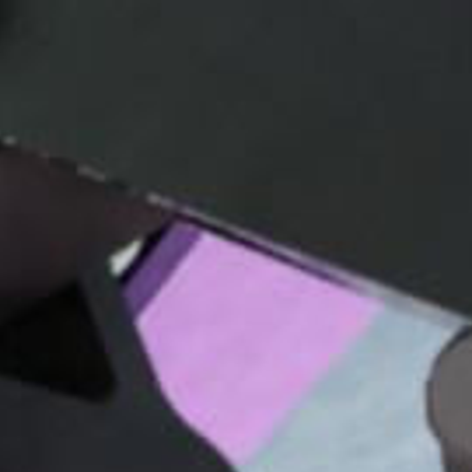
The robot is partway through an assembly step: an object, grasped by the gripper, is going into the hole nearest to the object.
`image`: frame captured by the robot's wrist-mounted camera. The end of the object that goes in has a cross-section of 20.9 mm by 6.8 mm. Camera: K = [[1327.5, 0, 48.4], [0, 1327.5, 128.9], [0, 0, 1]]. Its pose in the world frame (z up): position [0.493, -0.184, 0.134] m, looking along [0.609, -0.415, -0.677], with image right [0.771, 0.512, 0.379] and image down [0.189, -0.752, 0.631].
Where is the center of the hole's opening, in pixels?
[121, 254]
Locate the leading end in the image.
[115, 251]
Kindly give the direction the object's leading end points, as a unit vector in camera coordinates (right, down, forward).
[0.70, 0.33, 0.63]
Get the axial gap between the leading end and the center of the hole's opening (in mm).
1
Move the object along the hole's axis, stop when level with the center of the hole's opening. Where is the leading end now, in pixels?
[124, 253]
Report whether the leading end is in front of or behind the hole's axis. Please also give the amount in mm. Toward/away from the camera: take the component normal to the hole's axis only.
0 mm
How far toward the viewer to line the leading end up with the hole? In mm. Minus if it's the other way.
0
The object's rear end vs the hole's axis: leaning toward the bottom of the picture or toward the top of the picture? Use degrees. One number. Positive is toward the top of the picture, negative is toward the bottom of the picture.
+8
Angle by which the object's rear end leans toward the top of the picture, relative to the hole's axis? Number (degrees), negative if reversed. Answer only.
+8
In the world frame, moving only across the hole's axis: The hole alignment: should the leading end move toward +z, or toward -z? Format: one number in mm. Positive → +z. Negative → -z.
0
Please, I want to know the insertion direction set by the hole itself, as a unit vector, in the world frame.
[1.00, 0.00, 0.00]
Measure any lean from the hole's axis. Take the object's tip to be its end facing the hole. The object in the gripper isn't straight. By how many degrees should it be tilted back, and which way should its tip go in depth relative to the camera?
3°, tip toward the camera
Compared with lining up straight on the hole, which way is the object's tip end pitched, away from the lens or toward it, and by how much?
Away from the lens, 3°
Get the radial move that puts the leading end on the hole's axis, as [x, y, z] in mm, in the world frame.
[0.0, -0.4, -0.3]
